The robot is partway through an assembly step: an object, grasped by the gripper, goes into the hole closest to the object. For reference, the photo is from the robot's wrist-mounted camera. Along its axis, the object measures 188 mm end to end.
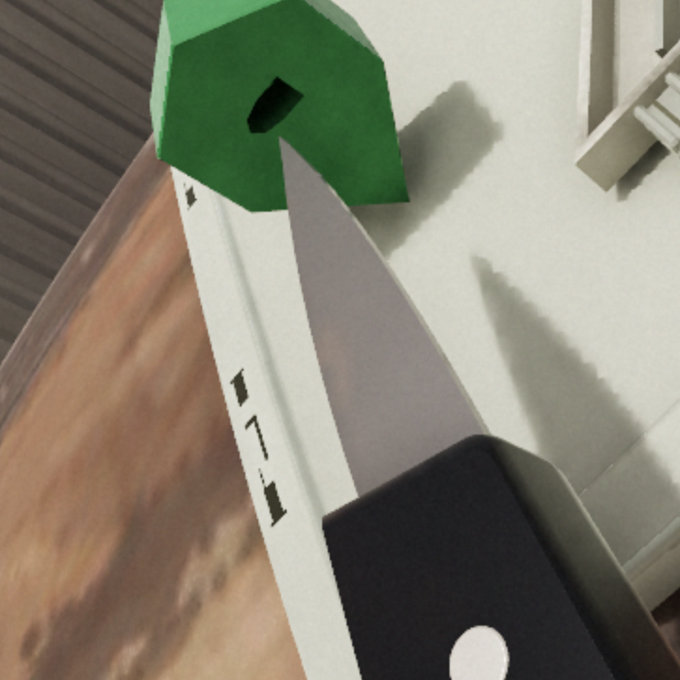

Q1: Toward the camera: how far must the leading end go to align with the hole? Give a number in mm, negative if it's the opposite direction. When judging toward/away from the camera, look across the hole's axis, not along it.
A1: -3.1
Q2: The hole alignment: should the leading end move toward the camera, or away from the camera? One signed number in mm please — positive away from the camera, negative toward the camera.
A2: 3.1
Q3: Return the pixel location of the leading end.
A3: (281, 138)
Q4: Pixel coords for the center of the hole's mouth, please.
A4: (270, 109)
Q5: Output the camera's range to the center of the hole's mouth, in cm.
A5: 15.4 cm
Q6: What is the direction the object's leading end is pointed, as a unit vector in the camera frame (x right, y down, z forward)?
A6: [-0.34, -0.59, 0.73]
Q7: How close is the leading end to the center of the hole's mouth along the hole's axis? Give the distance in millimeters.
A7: 15.4 mm
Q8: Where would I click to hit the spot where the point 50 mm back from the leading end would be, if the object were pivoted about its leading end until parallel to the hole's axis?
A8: (369, 359)
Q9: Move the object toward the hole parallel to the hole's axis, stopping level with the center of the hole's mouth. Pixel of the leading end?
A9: (264, 94)
